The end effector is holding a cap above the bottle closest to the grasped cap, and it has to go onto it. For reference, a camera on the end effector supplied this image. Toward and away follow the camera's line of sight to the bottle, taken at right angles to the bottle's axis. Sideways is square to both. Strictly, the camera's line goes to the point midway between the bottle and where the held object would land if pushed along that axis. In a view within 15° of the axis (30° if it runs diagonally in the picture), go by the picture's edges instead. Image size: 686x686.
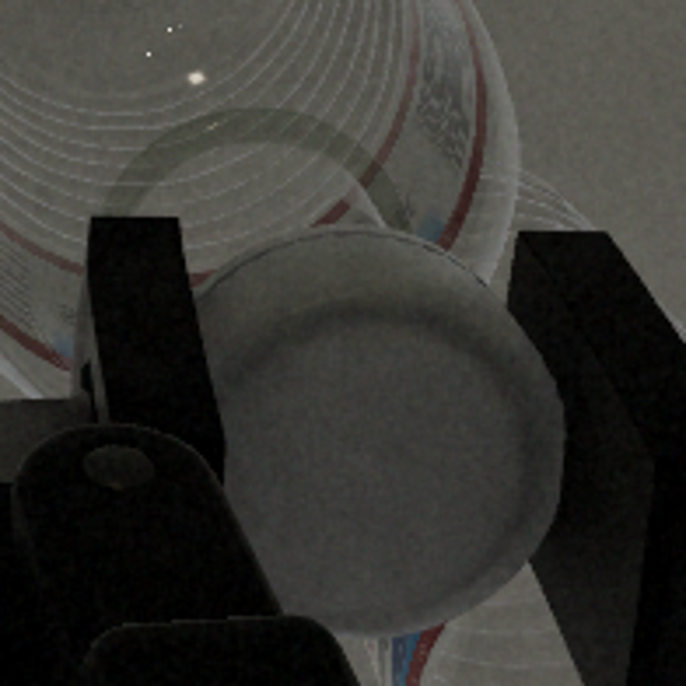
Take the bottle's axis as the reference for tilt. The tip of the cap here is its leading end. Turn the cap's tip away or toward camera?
toward

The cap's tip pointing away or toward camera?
away

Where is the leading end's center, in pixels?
[338, 398]

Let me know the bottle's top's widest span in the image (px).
329 px

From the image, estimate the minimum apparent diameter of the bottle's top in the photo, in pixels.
303 px

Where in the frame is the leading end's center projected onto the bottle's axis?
[307, 407]

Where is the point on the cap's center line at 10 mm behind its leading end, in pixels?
[362, 444]

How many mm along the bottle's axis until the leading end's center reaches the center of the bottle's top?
30.8 mm

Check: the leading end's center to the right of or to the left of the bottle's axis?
right

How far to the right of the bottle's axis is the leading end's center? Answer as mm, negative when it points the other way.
+2.4

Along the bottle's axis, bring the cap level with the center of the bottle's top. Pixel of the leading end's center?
[278, 260]
